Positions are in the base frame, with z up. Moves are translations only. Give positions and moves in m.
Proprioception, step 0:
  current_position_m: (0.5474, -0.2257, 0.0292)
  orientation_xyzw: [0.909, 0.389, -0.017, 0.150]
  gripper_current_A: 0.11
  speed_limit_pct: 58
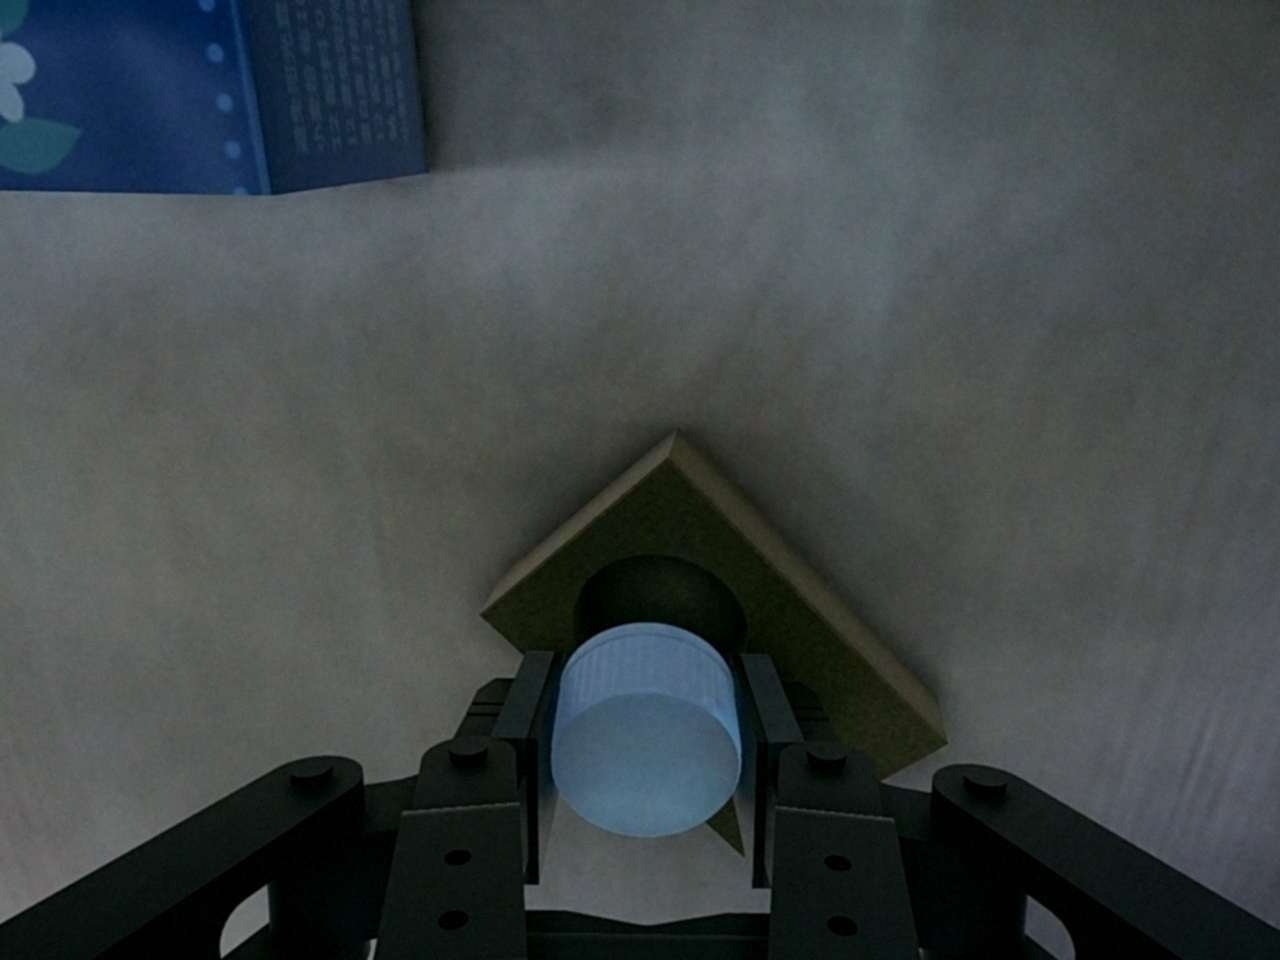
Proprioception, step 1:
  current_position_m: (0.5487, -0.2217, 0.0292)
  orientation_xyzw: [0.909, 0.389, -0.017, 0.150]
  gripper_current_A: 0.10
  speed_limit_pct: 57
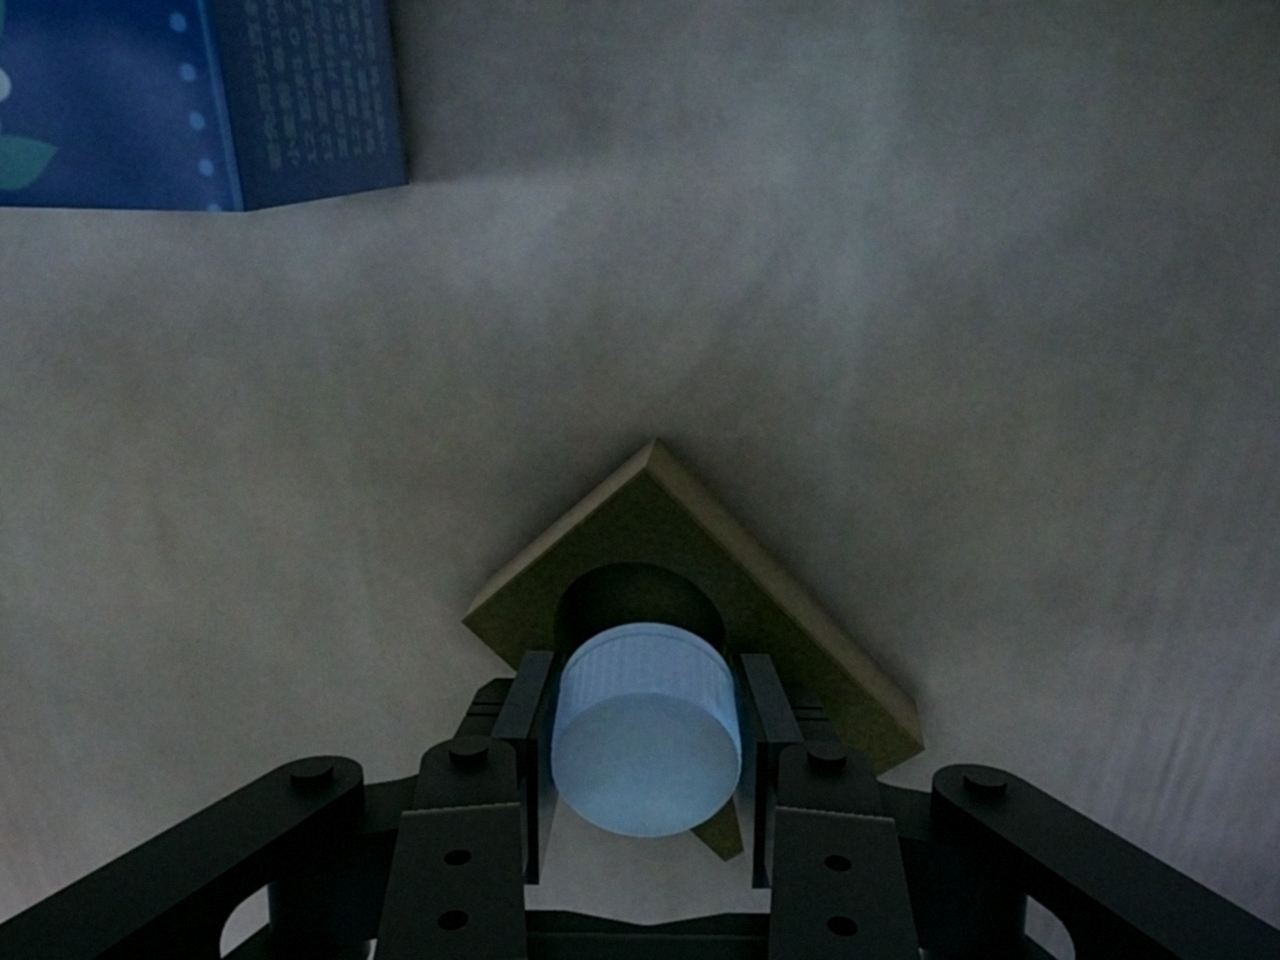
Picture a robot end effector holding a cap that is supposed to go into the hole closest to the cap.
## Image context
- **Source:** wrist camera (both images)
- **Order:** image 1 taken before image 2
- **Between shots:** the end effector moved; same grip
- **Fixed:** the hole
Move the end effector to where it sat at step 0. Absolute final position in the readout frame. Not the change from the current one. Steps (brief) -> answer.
Now at (0.5487, -0.2217, 0.0292)
Move by (-0.0013, -0.0040, 0.0000)
x: 0.5487 - 0.0013 = 0.5474
y: -0.2217 - 0.0040 = -0.2257
z: 0.0292 + 0.0000 = 0.0292
=> (0.5474, -0.2257, 0.0292)
